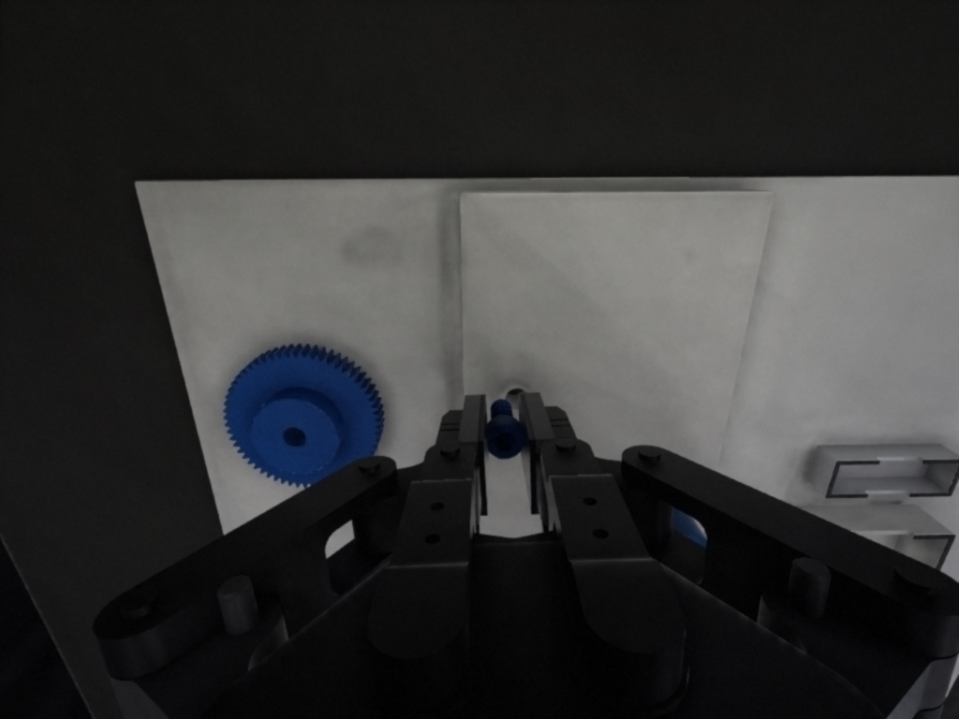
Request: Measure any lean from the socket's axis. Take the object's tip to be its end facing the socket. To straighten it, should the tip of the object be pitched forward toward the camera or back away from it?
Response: The tip should be pitched forward toward the camera.
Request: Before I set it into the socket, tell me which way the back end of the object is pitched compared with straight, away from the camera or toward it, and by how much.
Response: Toward the camera by 5°
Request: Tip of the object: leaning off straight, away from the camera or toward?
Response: Away
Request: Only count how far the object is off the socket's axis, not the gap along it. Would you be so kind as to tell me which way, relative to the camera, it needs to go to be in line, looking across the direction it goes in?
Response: Away from the camera
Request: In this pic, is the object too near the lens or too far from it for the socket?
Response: Too near
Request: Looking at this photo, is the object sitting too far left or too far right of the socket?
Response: It's sitting too far left.
